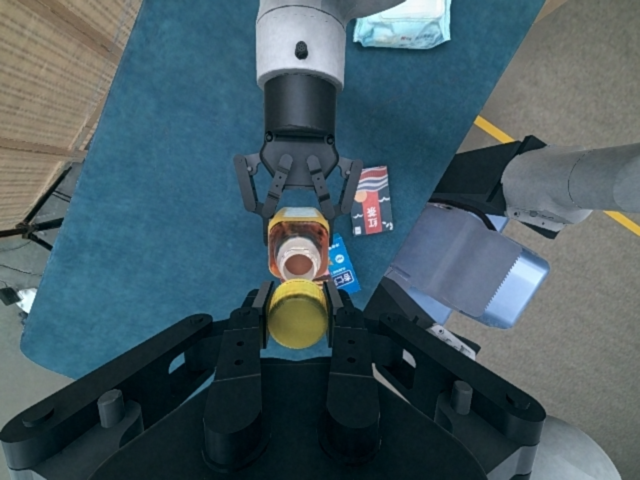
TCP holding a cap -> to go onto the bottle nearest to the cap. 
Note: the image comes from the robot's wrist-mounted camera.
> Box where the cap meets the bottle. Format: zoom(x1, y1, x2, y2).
zoom(250, 230, 370, 350)
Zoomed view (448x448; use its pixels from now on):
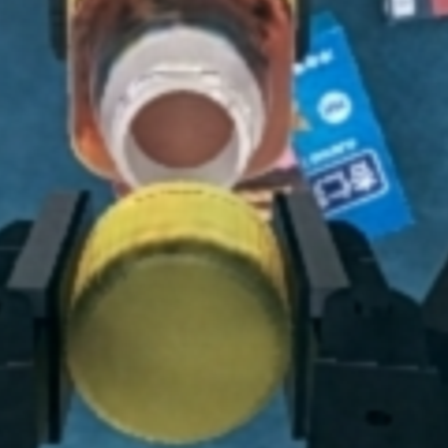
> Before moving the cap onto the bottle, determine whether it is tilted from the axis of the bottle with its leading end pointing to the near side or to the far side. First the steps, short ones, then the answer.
If it were straight, the cap would be seen about 25° from end-on
It's seen about 30° from end-on
Its back end leans 30 - 25 = 5° to the far side, so its leading end points to the near side
Answer: near side
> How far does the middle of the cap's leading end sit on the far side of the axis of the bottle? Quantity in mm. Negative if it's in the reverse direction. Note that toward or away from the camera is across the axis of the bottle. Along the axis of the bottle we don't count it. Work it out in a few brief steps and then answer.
Leading end at (181, 270), bottle at (182, 146)
Gap along the axis ≈ 32.2 mm
Pushed straight on, it lands at (182, 194)
Its miss has a component of 48.7 px to the far side
Scale that way ≈ 5.1 px/mm
Offset = 48.7 / 5.1 = 9.5 mm
Answer: 9.5
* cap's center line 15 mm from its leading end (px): (180, 326)
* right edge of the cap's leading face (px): (281, 270)
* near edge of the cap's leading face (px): (182, 178)
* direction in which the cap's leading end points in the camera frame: [-0.07, -0.28, 0.96]
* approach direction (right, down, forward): [-0.08, -0.20, 0.98]
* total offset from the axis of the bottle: 9.5 mm
